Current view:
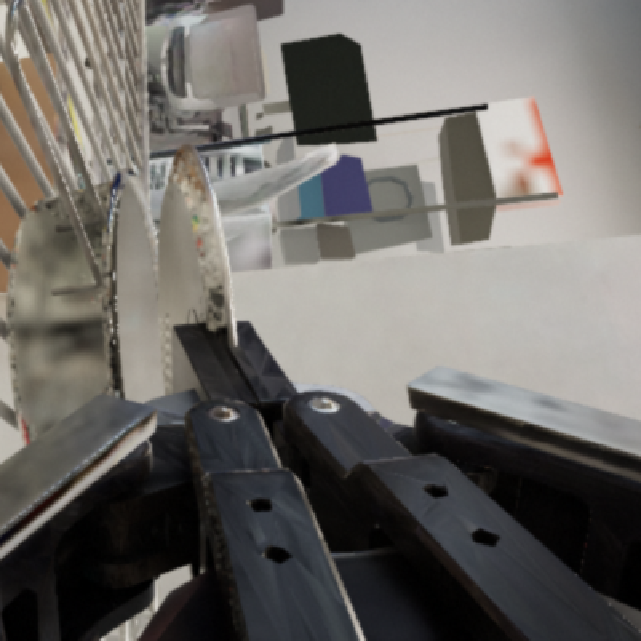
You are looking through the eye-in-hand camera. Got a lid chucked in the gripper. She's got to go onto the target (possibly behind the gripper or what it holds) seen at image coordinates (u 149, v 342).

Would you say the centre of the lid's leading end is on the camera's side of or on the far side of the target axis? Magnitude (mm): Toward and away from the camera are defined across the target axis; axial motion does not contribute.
Hard to tell from this view: somewhere between 32.0 mm to the camera's side and 19.0 mm to the camera's side. A closer look or another angle would help.

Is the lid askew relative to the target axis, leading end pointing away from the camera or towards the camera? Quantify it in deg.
towards, 14°
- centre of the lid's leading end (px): [179, 344]
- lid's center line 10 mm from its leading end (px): [219, 341]
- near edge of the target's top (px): [117, 343]
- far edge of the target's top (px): [170, 340]
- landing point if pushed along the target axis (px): [135, 347]
